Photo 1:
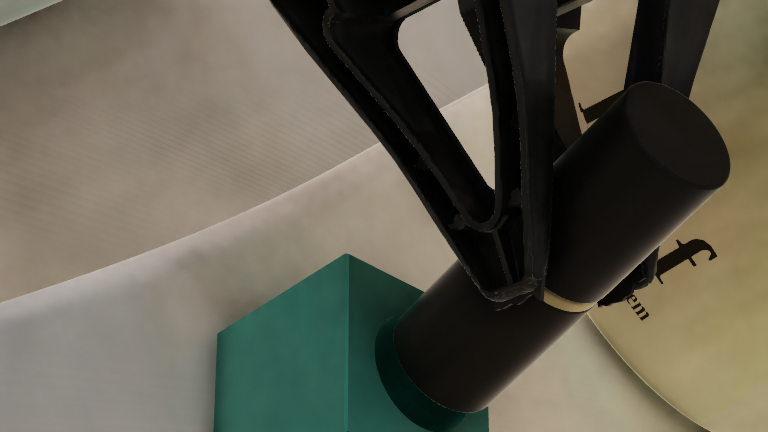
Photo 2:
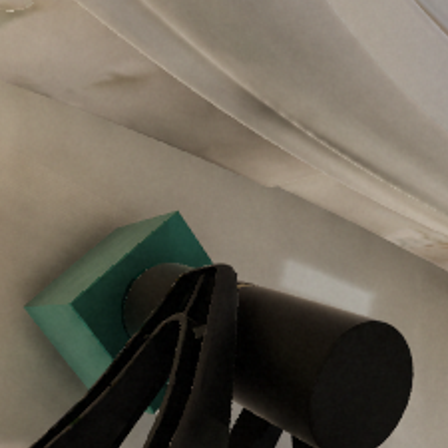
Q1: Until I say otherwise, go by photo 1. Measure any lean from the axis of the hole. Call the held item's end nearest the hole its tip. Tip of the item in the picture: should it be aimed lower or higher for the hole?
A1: higher
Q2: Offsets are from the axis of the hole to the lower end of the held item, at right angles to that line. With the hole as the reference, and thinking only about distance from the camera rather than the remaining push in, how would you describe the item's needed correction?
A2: Closer to the camera
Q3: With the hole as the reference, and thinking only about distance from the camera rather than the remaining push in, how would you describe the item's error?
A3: Further from the camera than the target
